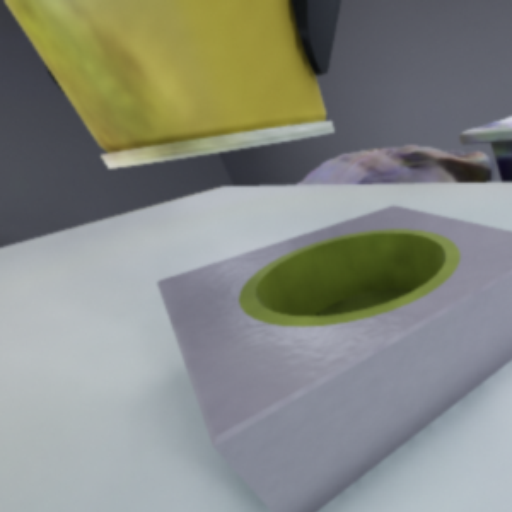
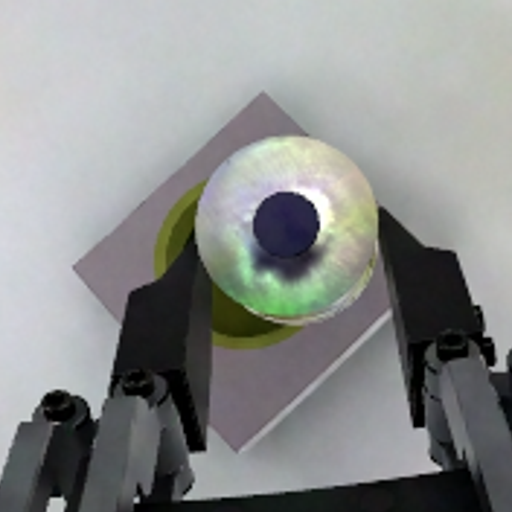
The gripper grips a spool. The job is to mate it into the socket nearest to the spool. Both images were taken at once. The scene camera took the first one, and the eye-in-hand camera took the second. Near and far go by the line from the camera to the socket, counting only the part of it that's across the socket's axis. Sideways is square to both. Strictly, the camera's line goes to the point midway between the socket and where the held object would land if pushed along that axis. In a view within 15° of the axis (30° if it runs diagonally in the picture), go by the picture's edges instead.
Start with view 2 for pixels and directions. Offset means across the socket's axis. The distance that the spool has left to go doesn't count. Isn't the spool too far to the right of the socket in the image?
Yes
